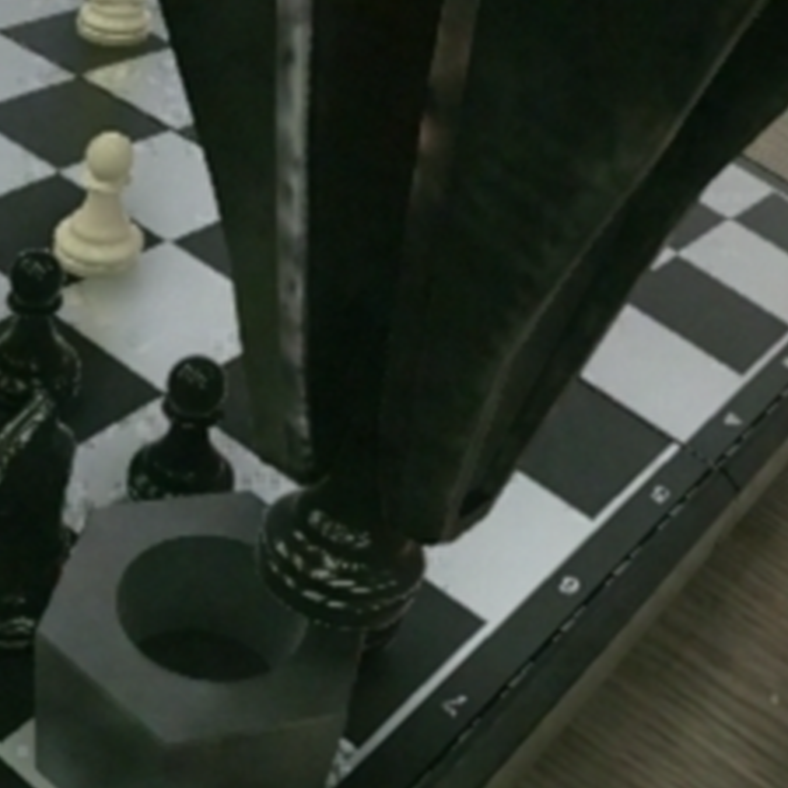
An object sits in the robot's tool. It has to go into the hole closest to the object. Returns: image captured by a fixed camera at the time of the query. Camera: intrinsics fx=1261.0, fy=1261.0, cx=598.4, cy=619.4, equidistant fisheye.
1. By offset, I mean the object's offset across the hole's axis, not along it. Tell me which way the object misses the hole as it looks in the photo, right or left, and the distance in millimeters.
Right, 11.9 millimeters
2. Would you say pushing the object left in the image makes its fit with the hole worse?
No
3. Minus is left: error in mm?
11.9 mm
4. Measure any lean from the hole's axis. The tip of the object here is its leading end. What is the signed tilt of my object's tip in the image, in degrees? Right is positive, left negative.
-5°
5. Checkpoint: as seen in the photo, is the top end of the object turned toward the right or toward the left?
right
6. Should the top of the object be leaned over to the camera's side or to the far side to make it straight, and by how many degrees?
To the camera's side, 10 degrees.
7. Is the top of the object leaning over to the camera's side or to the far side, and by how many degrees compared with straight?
To the far side, 10 degrees.
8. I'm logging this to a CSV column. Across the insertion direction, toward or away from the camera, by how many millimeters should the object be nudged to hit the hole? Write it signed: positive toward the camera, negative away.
1.3
